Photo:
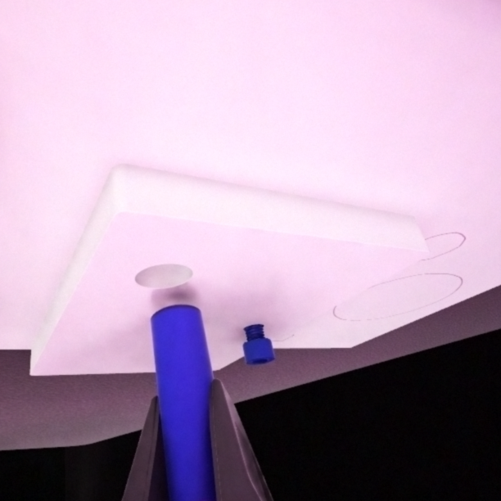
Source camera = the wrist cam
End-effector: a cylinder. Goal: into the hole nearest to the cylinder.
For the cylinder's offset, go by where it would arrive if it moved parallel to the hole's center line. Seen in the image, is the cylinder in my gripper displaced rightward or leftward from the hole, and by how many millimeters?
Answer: Rightward, 2.2 mm
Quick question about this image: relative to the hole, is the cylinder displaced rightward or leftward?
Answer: It's displaced rightward.
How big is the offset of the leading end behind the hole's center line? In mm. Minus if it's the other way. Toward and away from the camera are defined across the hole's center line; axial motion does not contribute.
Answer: +6.9
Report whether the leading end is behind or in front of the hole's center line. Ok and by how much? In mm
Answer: 6.9 mm behind
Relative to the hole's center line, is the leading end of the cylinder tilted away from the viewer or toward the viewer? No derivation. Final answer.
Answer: Away
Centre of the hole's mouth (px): [164, 277]
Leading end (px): [175, 316]
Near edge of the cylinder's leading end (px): [174, 303]
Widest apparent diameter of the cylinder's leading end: 52 px
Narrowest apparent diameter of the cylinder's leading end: 23 px
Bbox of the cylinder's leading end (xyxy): [150, 303, 201, 327]
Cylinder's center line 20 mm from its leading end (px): [185, 382]
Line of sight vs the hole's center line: 66°
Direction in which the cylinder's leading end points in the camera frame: [-0.15, -0.78, 0.61]
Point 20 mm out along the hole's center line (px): [171, 343]
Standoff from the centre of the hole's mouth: 10.0 mm
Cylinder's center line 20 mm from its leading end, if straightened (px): [183, 384]
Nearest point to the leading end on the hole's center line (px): [167, 309]
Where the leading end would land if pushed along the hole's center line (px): [172, 285]
